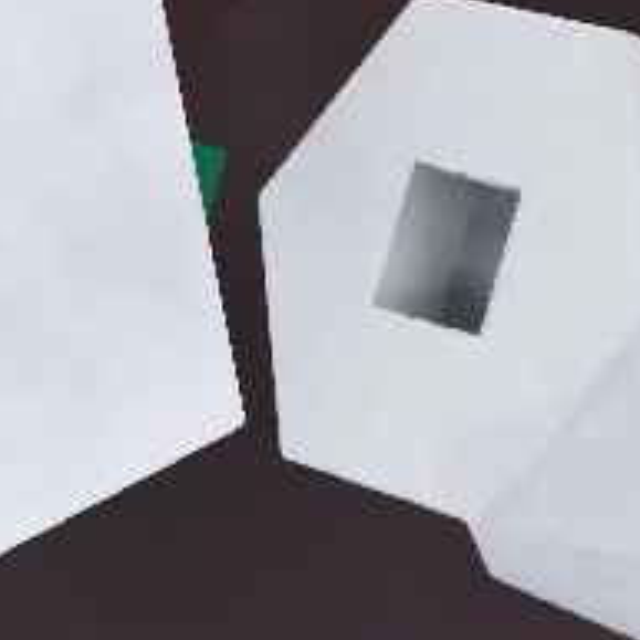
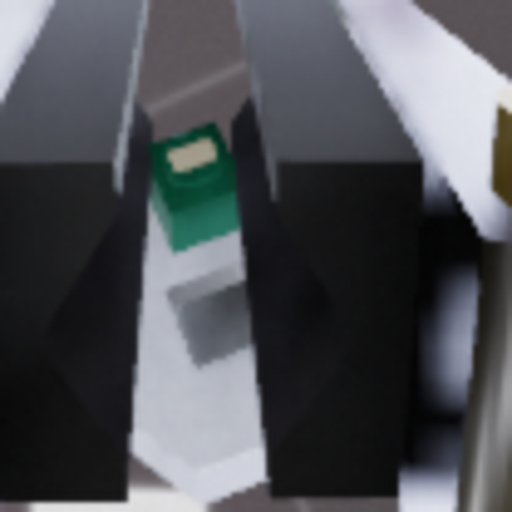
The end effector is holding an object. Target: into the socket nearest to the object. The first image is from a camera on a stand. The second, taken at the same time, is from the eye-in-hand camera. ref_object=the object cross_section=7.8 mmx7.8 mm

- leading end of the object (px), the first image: (171, 199)
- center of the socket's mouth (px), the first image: (446, 247)
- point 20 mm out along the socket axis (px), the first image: (247, 187)
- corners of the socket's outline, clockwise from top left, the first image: (415, 160), (522, 188), (478, 337), (371, 306)
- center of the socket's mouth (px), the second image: (221, 313)
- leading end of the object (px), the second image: (194, 209)
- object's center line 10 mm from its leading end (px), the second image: (192, 164)
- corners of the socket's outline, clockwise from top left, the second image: (163, 290), (245, 259), (279, 336), (195, 368)
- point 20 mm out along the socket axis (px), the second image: (219, 250)
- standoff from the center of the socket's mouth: 27.7 mm
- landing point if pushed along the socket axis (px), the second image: (201, 302)
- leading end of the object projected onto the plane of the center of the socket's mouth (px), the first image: (454, 282)
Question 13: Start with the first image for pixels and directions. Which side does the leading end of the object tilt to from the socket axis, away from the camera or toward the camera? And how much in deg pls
1.4° toward
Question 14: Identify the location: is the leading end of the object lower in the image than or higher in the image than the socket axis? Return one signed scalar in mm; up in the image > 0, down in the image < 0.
-2.2
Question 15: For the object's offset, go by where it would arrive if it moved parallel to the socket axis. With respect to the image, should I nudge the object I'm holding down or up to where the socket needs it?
up
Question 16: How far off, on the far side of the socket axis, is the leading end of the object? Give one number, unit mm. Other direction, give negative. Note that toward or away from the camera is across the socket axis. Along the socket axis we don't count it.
-1.8
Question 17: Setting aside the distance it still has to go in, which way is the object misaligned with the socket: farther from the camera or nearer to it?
Nearer
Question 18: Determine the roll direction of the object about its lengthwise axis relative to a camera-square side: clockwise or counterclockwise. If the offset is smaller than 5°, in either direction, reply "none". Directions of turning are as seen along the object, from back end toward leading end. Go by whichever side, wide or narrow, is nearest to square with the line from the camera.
none
